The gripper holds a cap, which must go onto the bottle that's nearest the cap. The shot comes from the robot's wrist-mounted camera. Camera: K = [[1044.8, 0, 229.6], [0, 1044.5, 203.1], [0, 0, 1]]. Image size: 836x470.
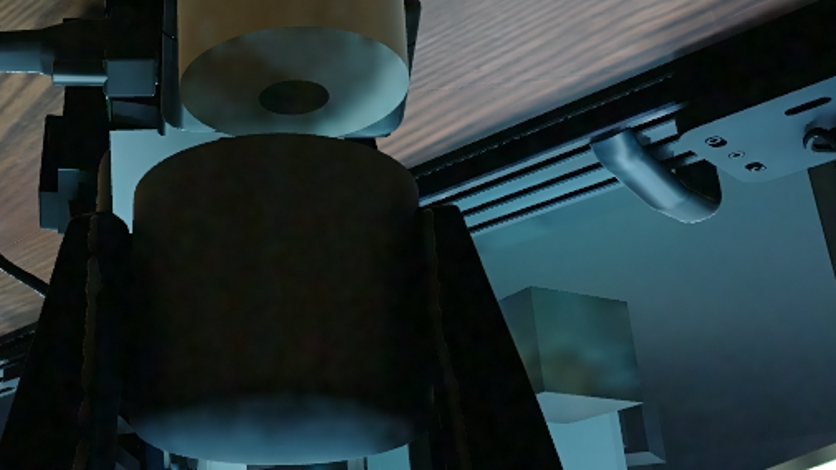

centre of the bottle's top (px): (293, 97)
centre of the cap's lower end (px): (275, 204)
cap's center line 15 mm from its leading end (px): (278, 329)
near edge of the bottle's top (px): (292, 33)
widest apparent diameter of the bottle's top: 229 px
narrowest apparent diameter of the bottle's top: 113 px
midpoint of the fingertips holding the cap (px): (275, 234)
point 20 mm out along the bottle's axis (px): (300, 262)
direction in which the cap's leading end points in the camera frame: [0.00, -0.90, 0.44]
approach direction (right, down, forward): [-0.01, -0.92, 0.40]
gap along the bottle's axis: 11.2 mm
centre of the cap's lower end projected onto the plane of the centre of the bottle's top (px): (272, 117)
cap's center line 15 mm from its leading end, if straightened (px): (279, 331)
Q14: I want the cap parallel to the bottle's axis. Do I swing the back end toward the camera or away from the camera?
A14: away
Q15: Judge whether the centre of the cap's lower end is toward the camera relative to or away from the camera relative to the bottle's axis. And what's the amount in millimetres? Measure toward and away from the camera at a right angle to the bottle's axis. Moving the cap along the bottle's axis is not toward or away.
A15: 4.4 mm away
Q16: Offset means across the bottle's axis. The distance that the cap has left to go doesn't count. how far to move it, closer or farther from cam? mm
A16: closer, 4.4 mm
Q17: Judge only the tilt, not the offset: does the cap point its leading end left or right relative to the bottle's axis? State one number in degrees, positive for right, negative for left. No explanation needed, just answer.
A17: 0.4
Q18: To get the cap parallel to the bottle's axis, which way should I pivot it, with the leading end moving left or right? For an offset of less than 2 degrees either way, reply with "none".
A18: none
